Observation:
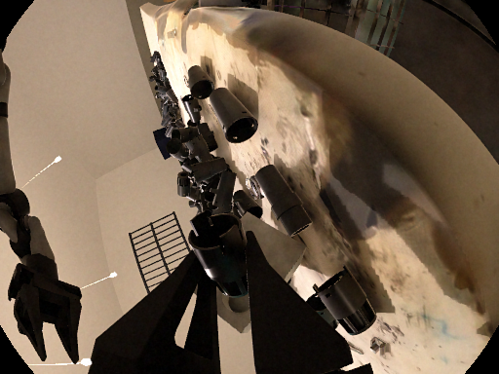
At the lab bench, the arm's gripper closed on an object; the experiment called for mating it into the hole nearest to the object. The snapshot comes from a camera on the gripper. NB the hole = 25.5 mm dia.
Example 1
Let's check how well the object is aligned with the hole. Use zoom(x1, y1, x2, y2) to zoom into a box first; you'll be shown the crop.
zoom(190, 190, 330, 330)
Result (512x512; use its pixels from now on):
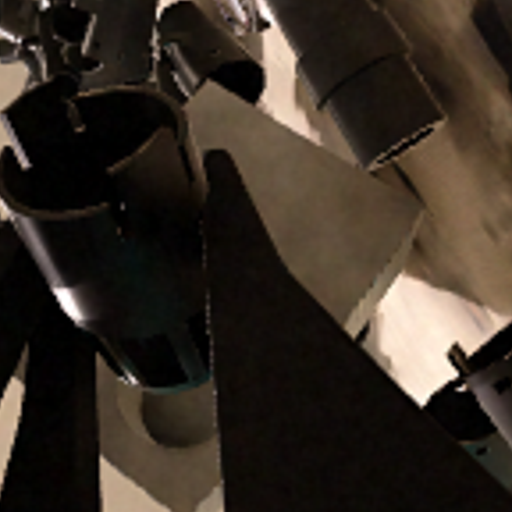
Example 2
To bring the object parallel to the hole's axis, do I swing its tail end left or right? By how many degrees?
Right, 8°
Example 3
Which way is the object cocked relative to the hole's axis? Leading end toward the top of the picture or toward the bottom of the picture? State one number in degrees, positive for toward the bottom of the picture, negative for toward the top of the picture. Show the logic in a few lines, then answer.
Leading end at (174, 336)
30 mm back along its center line: (110, 197)
If it were straight, that would be at (134, 273)
The difference has a component of 84.2 px toward the top of the picture
At about 7.67 px/mm, that's 84.2 / 7.67 = 11.0 mm
Its tail end leans asin(11.0 / 30) = 22° that way, so its leading end points toward the bottom of the picture
=> +22
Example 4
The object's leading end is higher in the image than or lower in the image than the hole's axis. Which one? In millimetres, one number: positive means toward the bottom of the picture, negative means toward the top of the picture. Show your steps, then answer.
Leading end at (174, 336), hole at (177, 389)
Gap along the axis ≈ 42.4 mm
Pushed straight in, it lands at (205, 384)
Its miss has a component of 4.6 px toward the top of the picture
Scale that way ≈ 4.61 px/mm
Offset = 4.6 / 4.61 = 1.0 mm
=> -1.0
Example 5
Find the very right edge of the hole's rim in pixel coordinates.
(240, 388)
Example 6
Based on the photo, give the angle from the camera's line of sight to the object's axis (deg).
39°
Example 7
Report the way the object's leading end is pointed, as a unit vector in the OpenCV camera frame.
[0.23, 0.87, 0.43]
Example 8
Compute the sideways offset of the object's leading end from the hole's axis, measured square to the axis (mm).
5.8 mm
